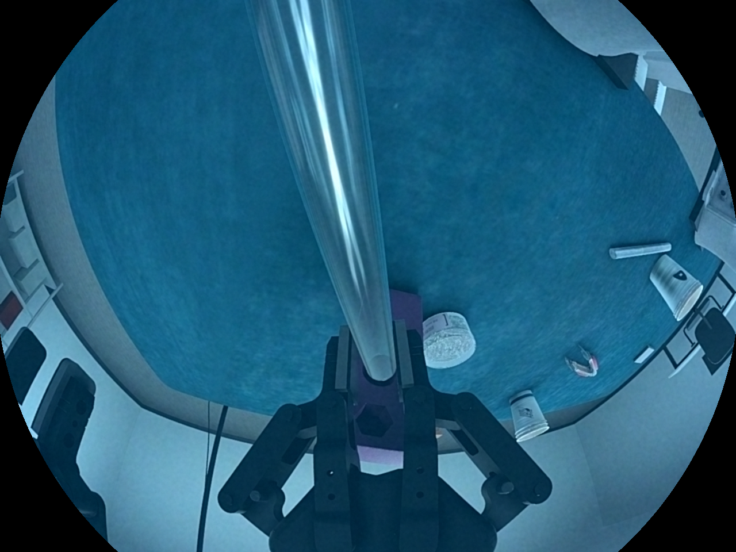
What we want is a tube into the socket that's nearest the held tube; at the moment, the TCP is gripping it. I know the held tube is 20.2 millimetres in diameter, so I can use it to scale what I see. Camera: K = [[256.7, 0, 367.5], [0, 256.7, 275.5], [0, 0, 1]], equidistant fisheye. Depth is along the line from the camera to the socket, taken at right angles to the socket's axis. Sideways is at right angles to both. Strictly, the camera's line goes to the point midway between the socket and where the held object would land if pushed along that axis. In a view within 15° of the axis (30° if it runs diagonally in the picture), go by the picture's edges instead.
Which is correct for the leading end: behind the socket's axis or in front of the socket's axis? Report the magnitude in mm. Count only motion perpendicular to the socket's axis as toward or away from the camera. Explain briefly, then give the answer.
Leading end at [381, 366], socket at [379, 370]
Gap along the axis ≈ 5.6 mm
Pushed straight in, it lands at [379, 371]
Its miss has a component of 0.6 px toward the viewer
Scale that way ≈ 1.18 px/mm
Offset = 0.6 / 1.18 = 0.5 mm
Answer: 0.5 mm in front
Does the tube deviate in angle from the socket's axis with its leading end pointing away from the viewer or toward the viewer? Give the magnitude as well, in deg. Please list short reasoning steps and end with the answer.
Leading end at [381, 366]
50 mm back along its center line: [373, 334]
If it were straight, that would be at [402, 318]
The difference has a component of 21.6 px toward the viewer
At about 1.39 px/mm, that's 21.6 / 1.39 = 15.5 mm
Its back end leans asin(15.5 / 50) = 18° that way, so its leading end points away from the viewer
Answer: 18° away
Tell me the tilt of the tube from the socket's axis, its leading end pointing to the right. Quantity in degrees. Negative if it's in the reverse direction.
+12
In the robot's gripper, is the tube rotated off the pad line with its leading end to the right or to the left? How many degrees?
0°
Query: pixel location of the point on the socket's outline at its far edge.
[385, 357]
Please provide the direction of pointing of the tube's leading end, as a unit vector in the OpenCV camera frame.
[0.12, 0.63, 0.76]
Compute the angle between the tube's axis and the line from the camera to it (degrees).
20
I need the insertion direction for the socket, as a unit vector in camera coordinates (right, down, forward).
[-0.19, 0.77, 0.60]
